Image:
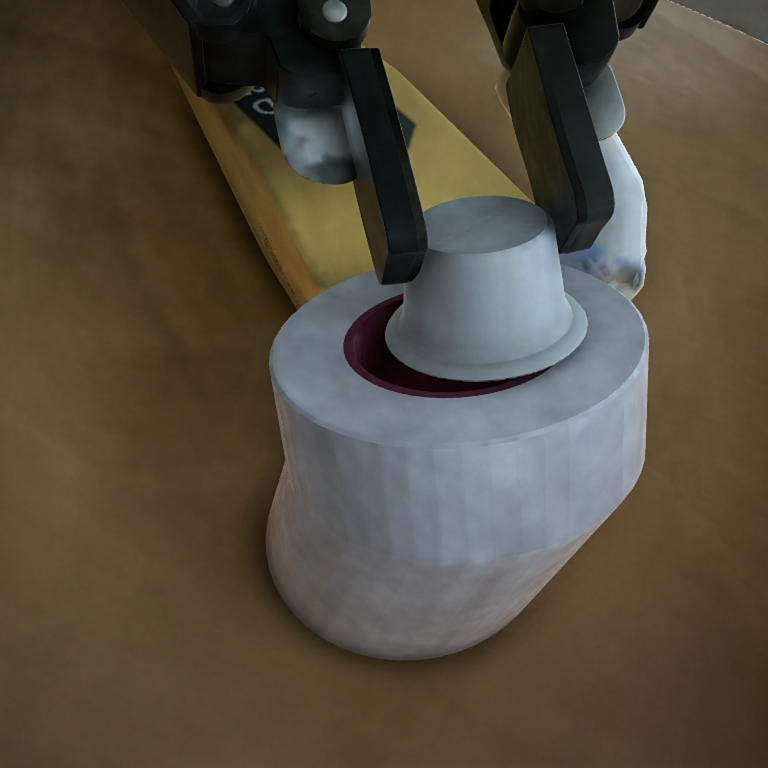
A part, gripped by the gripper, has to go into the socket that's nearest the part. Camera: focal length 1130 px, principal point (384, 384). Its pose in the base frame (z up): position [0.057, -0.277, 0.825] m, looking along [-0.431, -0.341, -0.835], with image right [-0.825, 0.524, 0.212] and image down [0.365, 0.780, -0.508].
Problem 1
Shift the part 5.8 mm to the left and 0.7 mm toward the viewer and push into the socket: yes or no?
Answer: Yes. It's already straight, so go ahead.

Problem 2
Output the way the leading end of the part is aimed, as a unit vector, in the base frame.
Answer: [-0.01, 0.53, -0.85]

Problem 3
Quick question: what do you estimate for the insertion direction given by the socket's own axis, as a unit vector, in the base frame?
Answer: [0.00, 0.53, -0.85]
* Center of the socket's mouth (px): (455, 336)
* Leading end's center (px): (485, 328)
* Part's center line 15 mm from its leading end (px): (480, 259)
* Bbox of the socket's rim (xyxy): [352, 287, 559, 391]
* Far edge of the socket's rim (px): (453, 288)
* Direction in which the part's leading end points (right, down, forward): [0.11, 0.84, 0.53]

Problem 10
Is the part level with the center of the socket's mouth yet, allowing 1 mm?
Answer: Yes
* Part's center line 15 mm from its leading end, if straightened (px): (481, 259)
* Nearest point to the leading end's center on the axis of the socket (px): (455, 332)
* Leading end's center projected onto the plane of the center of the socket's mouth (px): (485, 332)
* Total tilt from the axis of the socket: 1°
